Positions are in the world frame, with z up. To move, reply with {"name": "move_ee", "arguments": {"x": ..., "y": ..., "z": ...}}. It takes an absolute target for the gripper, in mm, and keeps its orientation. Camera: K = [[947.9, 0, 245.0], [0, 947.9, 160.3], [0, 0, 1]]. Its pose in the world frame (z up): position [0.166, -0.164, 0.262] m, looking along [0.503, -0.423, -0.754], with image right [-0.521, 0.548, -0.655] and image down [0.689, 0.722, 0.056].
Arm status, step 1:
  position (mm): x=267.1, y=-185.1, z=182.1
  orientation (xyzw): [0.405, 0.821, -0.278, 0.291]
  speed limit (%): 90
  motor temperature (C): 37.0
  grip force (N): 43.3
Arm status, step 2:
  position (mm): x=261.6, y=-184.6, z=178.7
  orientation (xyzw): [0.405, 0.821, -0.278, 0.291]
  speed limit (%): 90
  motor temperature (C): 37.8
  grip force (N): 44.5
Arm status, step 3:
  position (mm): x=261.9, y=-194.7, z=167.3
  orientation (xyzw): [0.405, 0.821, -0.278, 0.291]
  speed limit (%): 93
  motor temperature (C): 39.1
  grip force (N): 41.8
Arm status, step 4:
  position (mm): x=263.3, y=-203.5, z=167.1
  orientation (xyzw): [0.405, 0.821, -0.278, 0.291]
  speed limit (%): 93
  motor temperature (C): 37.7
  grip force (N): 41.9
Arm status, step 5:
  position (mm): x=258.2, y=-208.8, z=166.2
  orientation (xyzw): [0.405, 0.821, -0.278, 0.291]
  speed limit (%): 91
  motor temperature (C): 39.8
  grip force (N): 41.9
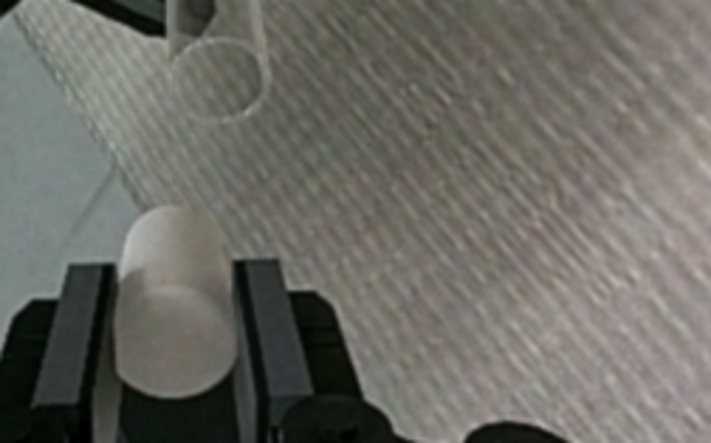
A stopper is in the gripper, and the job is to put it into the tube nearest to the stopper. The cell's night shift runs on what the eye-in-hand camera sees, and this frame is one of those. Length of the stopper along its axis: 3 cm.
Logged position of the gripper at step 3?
x=261.9, y=-194.7, z=167.3
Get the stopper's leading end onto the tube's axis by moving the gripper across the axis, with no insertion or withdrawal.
{"name": "move_ee", "arguments": {"x": 244.6, "y": -207.0, "z": 163.7}}
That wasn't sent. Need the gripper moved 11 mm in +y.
{"name": "move_ee", "arguments": {"x": 258.2, "y": -197.8, "z": 166.2}}
